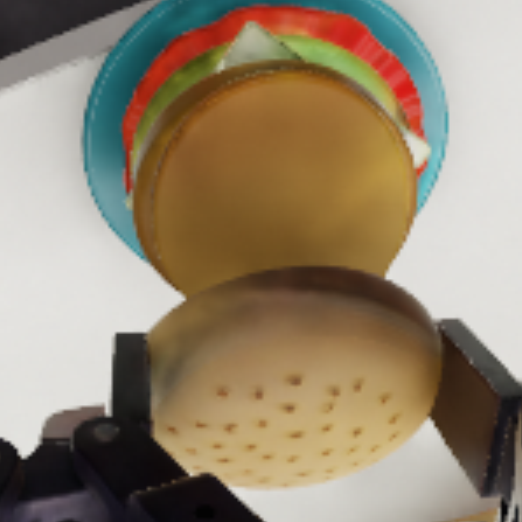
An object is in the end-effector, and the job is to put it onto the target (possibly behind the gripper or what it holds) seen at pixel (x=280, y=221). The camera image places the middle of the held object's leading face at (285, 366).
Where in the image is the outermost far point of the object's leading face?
(303, 439)
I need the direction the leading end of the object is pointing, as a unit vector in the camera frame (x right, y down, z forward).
[-0.02, -0.73, 0.69]
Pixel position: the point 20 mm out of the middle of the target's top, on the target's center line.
(294, 276)
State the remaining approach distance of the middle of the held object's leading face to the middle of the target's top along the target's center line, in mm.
23.5 mm
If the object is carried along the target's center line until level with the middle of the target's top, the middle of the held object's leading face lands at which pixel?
(271, 298)
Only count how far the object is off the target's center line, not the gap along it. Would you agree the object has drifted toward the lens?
No
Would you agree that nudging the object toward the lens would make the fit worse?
No
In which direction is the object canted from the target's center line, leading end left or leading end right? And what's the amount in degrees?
Right, 2°
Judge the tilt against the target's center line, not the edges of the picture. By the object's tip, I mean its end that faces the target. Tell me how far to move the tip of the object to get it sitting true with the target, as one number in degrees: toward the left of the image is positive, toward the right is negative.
2°
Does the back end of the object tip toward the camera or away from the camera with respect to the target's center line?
Away
